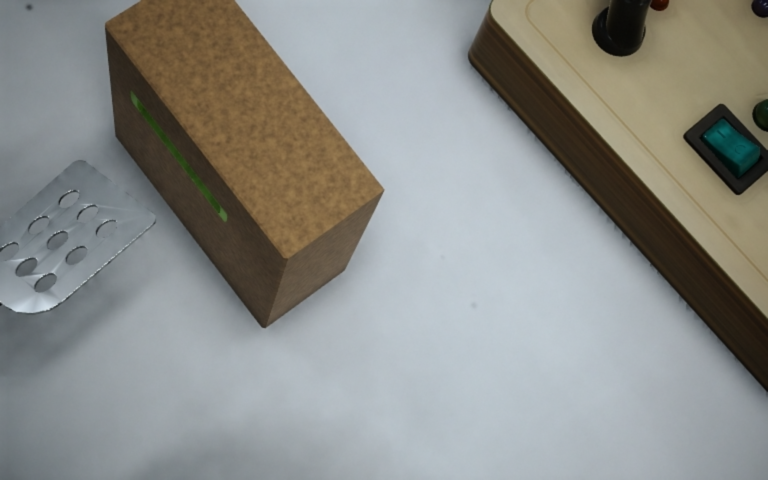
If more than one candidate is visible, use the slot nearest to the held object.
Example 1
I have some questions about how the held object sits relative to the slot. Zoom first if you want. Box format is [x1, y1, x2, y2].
[0, 50, 340, 390]
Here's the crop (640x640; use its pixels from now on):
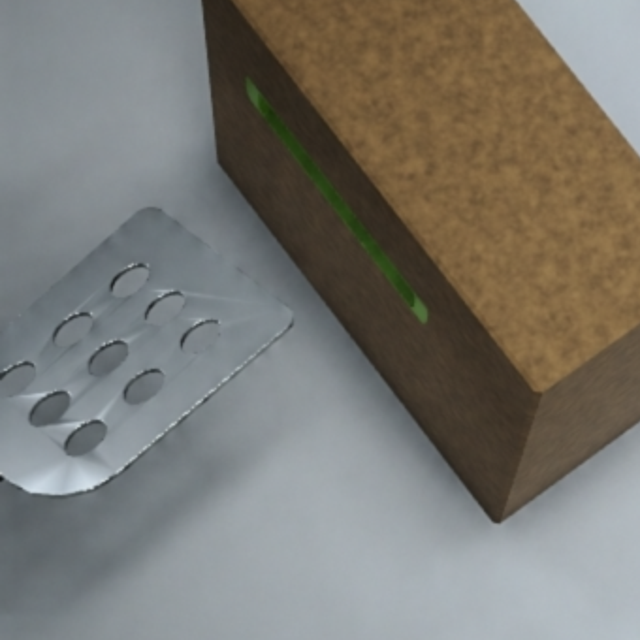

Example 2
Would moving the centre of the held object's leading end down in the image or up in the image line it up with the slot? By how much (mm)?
down, 1.5 mm

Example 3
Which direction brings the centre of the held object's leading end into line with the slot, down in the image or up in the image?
down

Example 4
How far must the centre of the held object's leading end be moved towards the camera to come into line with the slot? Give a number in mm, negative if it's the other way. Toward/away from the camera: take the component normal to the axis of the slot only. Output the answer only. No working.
0.4

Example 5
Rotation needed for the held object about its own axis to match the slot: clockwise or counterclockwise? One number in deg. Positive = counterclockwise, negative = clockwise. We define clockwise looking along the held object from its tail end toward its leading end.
-21

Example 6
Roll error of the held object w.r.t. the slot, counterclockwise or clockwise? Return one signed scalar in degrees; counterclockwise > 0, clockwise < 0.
21

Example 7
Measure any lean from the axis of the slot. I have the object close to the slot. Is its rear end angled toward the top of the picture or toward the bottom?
Bottom

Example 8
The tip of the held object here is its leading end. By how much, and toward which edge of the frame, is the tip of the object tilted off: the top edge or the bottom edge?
6° toward the top edge

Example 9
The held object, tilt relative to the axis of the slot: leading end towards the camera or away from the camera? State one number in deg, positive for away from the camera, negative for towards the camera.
7

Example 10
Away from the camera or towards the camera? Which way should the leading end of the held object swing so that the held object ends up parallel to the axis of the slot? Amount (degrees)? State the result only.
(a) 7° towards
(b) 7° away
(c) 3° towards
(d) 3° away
a

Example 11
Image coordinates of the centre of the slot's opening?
(335, 200)

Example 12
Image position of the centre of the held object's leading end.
(225, 258)

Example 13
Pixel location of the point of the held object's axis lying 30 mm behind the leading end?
(32, 421)

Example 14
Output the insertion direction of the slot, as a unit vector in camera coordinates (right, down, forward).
[0.77, -0.56, 0.29]

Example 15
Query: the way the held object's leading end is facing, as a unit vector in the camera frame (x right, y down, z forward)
[0.66, -0.64, 0.39]

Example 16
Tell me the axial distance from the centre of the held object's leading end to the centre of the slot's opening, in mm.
15.0 mm

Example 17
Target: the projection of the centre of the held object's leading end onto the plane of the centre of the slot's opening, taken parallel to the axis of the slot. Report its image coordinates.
(328, 190)

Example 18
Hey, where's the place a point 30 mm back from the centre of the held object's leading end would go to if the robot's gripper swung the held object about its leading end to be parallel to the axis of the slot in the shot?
(11, 400)

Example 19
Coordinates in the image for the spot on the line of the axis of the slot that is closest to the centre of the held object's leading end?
(233, 269)

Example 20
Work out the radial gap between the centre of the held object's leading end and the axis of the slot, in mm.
1.6 mm
